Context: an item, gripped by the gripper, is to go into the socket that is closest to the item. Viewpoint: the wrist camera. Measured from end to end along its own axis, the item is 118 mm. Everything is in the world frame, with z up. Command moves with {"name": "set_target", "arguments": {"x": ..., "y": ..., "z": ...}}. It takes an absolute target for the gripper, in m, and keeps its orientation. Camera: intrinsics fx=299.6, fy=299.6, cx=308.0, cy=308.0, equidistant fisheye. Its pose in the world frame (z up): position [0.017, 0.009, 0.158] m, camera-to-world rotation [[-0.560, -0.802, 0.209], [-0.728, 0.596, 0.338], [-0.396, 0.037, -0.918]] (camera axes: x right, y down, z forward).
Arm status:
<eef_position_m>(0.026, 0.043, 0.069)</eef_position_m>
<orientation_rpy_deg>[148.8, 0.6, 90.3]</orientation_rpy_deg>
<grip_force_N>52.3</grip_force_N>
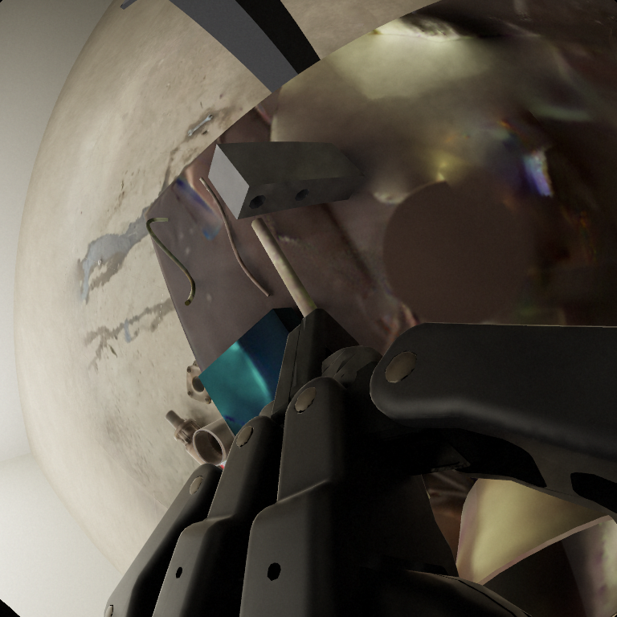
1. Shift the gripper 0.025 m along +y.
{"name": "set_target", "arguments": {"x": 0.026, "y": 0.068, "z": 0.069}}
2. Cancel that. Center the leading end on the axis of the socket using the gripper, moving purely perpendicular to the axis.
{"name": "set_target", "arguments": {"x": 0.026, "y": 0.037, "z": 0.072}}
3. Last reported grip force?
52.3 N
